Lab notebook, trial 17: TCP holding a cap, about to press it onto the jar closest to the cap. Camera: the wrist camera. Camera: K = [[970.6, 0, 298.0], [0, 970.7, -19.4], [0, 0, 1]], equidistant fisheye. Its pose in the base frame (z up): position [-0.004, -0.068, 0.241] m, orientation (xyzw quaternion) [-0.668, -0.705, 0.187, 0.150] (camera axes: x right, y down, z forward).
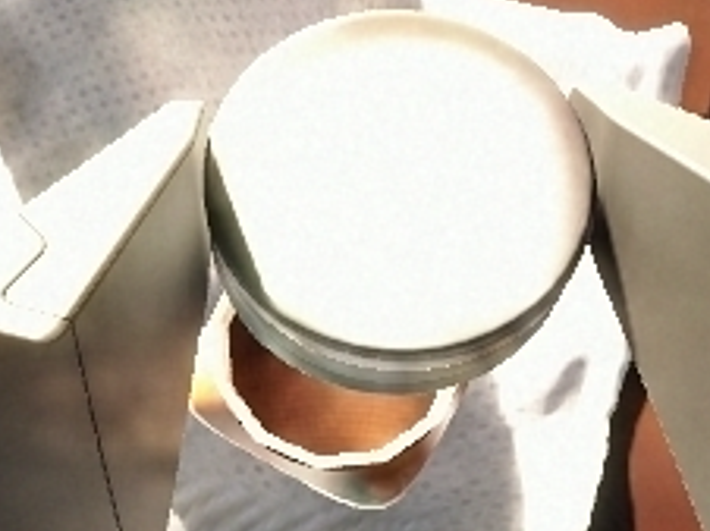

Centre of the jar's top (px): (339, 340)
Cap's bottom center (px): (393, 218)
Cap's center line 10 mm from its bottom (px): (401, 178)
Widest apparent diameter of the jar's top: 258 px
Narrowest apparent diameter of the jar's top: 248 px
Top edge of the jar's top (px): (337, 215)
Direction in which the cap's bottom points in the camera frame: [0.01, 0.63, 0.78]
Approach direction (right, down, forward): [0.04, 0.46, 0.89]
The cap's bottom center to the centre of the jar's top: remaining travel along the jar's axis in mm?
Hard to tell from nearly end-on: about 15 to 29 mm. A side view would help.
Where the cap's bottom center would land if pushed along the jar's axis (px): (383, 263)
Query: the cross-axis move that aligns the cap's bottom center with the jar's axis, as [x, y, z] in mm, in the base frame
[11.3, -5.6, 0.0]
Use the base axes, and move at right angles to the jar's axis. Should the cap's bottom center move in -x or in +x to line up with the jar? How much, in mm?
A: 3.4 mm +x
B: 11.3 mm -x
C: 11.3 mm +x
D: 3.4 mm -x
C
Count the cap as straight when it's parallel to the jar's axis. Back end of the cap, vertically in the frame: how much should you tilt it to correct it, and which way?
11°, down
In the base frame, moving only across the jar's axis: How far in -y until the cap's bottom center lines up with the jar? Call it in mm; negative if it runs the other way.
+5.6
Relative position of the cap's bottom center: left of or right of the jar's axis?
Right
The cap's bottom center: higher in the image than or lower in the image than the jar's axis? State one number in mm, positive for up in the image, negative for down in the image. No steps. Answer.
+10.9
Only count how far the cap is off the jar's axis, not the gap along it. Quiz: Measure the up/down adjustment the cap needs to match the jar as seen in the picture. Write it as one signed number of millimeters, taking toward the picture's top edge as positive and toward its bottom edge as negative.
-10.9 mm
